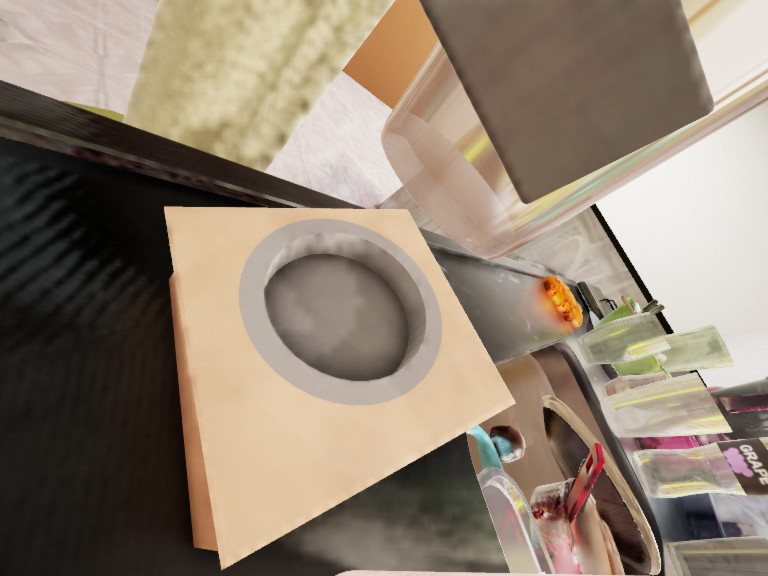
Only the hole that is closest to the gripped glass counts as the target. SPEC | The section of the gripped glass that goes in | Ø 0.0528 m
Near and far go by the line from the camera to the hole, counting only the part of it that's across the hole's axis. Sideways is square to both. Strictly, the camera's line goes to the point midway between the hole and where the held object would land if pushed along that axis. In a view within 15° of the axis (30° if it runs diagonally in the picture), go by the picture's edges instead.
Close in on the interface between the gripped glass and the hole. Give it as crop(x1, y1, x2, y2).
crop(100, 10, 570, 480)
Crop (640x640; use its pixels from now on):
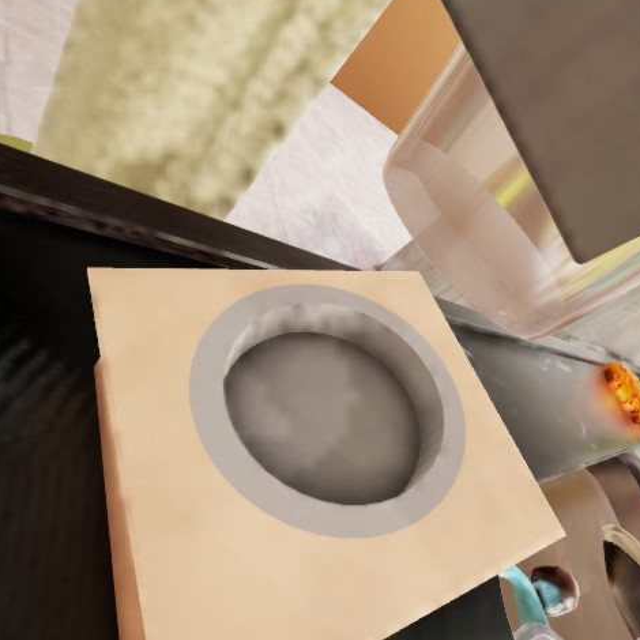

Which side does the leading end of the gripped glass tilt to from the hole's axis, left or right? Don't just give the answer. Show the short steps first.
Leading end at [468, 249]
10 mm back along its center line: [504, 215]
If it were straight, that would be at [495, 212]
The difference has a component of 8.9 px right
At about 4.87 px/mm, that's 8.9 / 4.87 = 1.8 mm
Its back end leans asin(1.8 / 10) = 10° that way, so its leading end points left
=> left

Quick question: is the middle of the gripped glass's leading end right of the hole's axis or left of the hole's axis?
right

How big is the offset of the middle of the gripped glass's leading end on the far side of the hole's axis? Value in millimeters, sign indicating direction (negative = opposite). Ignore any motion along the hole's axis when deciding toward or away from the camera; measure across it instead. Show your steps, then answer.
Leading end at [468, 249], hole at [344, 391]
Gap along the axis ≈ 33.7 mm
Pushed straight in, it lands at [401, 340]
Its miss has a component of 73.5 px farther from the camera
Scale that way ≈ 2.83 px/mm
Offset = 73.5 / 2.83 = 26.0 mm
=> +26.0

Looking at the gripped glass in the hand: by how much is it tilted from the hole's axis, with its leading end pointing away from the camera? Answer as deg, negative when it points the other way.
-12

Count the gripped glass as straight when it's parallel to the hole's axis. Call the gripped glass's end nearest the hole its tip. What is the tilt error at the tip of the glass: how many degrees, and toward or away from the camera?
12° toward the camera
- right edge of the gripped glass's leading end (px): [543, 330]
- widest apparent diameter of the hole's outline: 233 px
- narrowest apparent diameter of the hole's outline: 187 px
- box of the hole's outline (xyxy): [223, 303, 443, 504]
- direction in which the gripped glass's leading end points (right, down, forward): [-0.63, 0.53, 0.57]
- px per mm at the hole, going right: 4.2
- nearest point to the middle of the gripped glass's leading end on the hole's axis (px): [408, 296]
